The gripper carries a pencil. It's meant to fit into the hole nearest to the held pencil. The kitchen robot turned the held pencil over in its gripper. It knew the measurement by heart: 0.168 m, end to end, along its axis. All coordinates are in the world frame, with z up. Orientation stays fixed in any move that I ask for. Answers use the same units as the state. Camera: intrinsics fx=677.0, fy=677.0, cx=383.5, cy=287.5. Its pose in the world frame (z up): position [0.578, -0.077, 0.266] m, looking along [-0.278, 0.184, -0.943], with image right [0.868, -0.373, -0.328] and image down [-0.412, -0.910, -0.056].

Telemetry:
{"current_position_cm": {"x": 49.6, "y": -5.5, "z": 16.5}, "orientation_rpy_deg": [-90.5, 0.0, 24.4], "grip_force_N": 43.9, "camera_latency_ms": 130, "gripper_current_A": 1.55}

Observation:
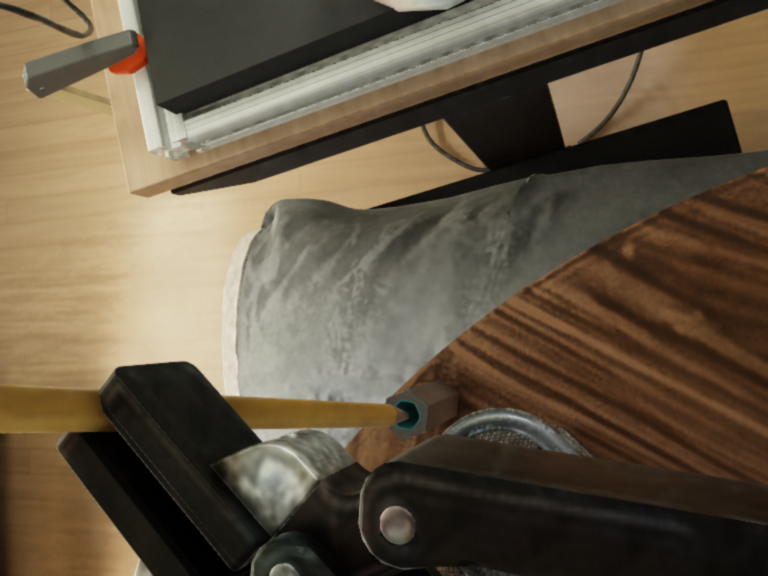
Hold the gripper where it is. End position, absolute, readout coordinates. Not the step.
{"x": 49.6, "y": -5.5, "z": 16.5}
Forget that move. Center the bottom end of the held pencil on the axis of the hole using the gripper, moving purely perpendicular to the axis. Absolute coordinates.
{"x": 49.4, "y": -5.4, "z": 16.5}
